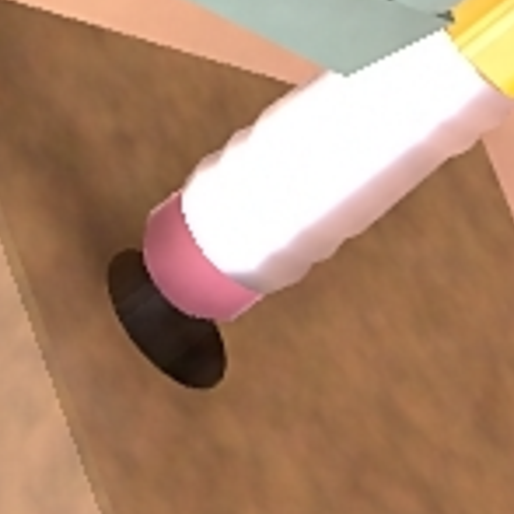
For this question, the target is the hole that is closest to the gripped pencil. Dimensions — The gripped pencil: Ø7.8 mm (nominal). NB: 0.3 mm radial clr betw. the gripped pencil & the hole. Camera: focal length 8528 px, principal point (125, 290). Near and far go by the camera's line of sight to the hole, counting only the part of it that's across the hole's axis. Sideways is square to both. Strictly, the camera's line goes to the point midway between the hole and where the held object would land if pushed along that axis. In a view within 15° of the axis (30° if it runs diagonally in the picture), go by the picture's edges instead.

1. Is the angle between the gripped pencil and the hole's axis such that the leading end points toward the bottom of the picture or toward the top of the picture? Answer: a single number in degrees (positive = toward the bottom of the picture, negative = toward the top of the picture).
+0.3
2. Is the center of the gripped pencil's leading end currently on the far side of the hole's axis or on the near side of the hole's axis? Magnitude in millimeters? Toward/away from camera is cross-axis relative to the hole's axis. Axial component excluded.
Near side, 1.0 mm
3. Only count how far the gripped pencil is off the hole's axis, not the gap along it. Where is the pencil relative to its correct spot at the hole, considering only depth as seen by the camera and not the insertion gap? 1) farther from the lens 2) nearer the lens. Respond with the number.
2
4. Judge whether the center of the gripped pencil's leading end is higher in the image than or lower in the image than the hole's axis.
Higher
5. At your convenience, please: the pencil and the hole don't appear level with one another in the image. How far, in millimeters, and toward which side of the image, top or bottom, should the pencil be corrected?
Toward the bottom, 1.4 mm
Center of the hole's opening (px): (166, 319)
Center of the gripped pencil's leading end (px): (177, 276)
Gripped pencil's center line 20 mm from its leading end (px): (459, 56)
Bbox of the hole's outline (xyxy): [106, 249, 226, 389]
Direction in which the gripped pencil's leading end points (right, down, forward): [-0.69, 0.54, 0.48]
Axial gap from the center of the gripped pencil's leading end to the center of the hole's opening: 2.5 mm
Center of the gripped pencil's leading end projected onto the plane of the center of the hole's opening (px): (142, 303)
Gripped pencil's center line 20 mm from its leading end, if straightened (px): (460, 58)
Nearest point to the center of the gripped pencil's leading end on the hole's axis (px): (201, 292)
